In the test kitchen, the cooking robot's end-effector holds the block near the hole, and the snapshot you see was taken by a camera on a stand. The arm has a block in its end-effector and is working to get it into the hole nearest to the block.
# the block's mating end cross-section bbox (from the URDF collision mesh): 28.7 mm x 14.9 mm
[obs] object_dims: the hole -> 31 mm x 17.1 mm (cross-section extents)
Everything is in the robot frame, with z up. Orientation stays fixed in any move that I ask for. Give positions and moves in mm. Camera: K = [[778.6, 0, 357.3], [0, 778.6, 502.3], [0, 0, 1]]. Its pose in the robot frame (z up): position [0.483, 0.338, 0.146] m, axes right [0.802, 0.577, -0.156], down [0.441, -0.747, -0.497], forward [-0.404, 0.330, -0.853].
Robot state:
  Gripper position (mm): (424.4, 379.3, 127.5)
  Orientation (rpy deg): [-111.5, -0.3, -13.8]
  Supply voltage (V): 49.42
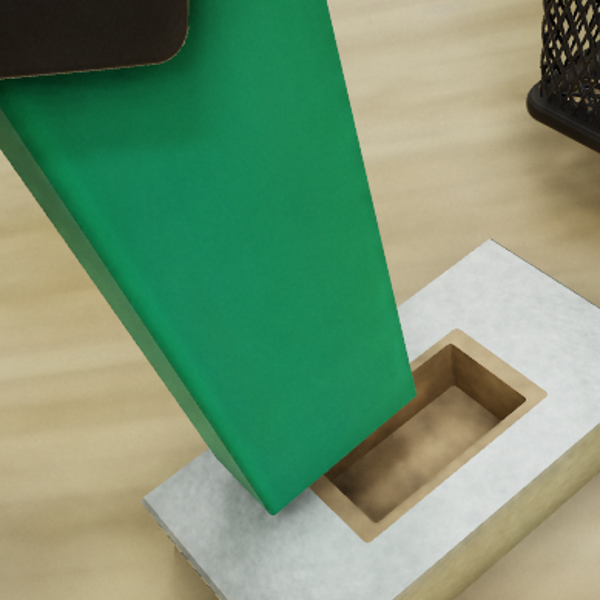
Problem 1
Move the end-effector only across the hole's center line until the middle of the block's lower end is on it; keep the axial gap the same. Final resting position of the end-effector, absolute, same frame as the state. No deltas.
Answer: (435.9, 388.6, 127.5)

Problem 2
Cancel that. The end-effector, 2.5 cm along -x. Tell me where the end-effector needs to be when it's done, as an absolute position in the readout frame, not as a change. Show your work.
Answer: Now at (424.4, 379.3, 127.5)
Move by (-25.0, 0.0, 0.0)
x: 424.4 - 25.0 = 399.4
y: 379.3 + 0.0 = 379.3
z: 127.5 + 0.0 = 127.5
=> (399.4, 379.3, 127.5)
